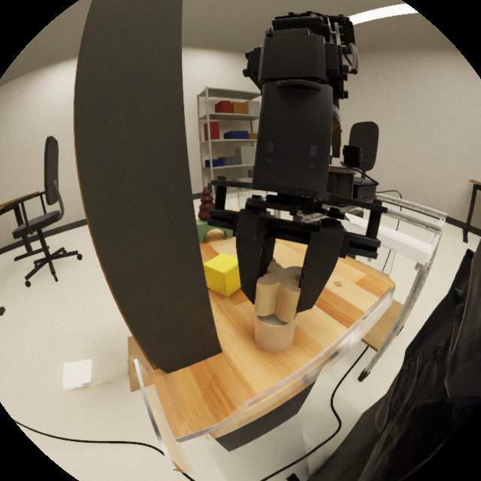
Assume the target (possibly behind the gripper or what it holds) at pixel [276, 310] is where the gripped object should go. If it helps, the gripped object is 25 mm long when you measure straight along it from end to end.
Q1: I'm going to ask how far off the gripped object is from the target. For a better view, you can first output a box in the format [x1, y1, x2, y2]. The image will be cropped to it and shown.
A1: [240, 250, 340, 350]
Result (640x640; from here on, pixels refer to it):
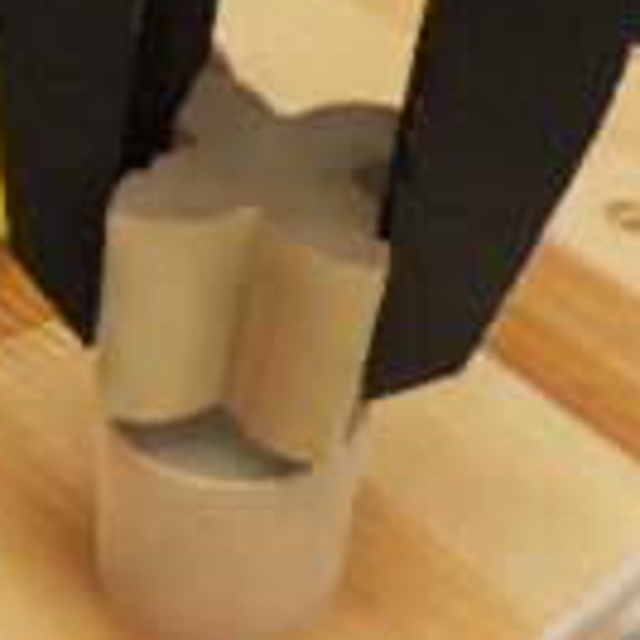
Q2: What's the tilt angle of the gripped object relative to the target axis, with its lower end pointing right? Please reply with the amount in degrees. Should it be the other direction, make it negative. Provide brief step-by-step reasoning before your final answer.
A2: Lower end at (236, 356)
20 mm back along its center line: (263, 204)
If it were straight, that would be at (247, 197)
The difference has a component of 16.6 px right
At about 10.85 px/mm, that's 16.6 / 10.85 = 1.5 mm
Its back end leans asin(1.5 / 20) = 4° that way, so its lower end points left
Answer: -4
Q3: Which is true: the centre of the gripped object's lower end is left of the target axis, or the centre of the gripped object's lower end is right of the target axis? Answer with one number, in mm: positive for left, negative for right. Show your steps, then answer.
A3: Lower end at (236, 356), target at (235, 384)
Gap along the axis ≈ 5.8 mm
Pushed straight on, it lands at (233, 396)
Its miss has a component of 1.7 px left
Scale that way ≈ 9.57 px/mm
Offset = 1.7 / 9.57 = 0.2 mm
Answer: 0.2
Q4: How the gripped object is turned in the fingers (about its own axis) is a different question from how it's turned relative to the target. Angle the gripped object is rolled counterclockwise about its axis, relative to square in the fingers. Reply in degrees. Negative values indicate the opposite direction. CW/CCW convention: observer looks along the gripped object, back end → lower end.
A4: 2
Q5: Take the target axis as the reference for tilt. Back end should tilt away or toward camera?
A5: away
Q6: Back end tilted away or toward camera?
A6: toward
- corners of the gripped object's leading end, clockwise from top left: (152, 255), (368, 302), (333, 471), (86, 412)
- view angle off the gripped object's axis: 45°
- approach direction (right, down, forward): [0.05, 0.91, 0.41]
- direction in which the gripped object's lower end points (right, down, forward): [-0.02, 0.89, 0.46]
